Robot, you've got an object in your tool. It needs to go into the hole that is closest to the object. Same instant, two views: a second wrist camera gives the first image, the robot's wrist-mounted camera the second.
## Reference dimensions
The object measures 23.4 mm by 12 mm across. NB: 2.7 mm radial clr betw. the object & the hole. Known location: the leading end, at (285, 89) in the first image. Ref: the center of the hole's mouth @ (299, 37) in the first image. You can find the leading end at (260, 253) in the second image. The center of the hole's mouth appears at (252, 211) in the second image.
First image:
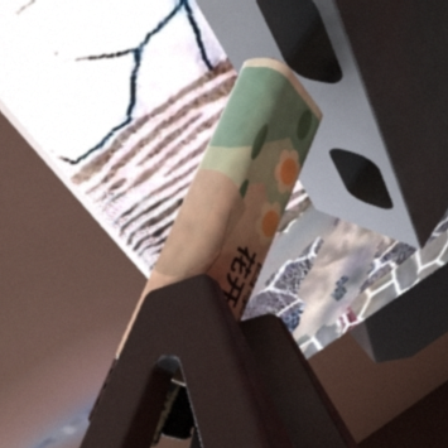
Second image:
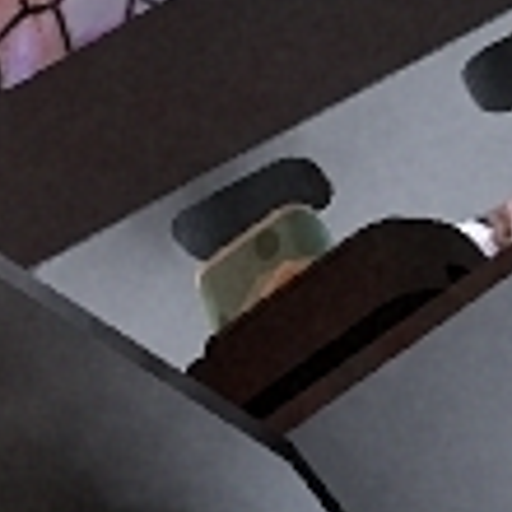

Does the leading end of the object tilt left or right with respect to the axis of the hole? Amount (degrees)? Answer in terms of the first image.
Left, 12 degrees

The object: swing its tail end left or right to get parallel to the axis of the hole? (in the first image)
Left

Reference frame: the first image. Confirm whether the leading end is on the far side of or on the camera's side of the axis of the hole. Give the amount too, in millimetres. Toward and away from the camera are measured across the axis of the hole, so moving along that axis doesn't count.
Camera's side, 3 mm

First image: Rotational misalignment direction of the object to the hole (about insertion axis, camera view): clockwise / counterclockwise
counterclockwise

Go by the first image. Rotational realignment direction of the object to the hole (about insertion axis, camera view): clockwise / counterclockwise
clockwise

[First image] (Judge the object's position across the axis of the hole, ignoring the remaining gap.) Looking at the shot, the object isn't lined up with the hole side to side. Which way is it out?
Right
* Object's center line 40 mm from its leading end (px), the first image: (216, 252)
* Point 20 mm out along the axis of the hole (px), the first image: (251, 103)
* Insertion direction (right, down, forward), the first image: [0.57, -0.80, 0.17]
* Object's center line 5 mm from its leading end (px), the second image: (267, 272)
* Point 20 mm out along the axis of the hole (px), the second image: (277, 300)
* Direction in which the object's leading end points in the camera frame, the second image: [-0.24, -0.51, 0.83]
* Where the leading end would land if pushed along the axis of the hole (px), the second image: (244, 193)
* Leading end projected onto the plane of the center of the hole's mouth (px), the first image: (318, 43)

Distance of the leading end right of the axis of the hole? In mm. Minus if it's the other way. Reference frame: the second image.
-1

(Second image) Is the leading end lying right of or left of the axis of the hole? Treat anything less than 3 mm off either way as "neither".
neither

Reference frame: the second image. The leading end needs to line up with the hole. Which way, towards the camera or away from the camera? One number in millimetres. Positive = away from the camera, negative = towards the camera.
5

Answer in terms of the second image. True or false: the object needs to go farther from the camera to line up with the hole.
True
